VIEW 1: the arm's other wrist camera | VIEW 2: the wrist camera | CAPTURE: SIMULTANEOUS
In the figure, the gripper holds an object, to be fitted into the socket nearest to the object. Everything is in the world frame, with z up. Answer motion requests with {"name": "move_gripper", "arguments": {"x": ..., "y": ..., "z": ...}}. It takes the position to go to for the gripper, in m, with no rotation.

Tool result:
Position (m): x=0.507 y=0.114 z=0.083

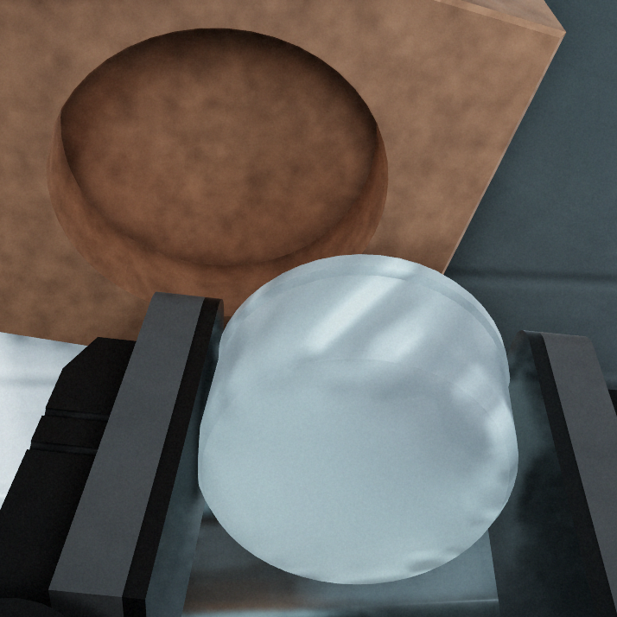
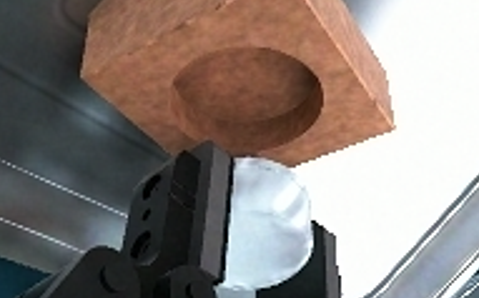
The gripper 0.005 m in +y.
{"name": "move_gripper", "arguments": {"x": 0.507, "y": 0.119, "z": 0.083}}
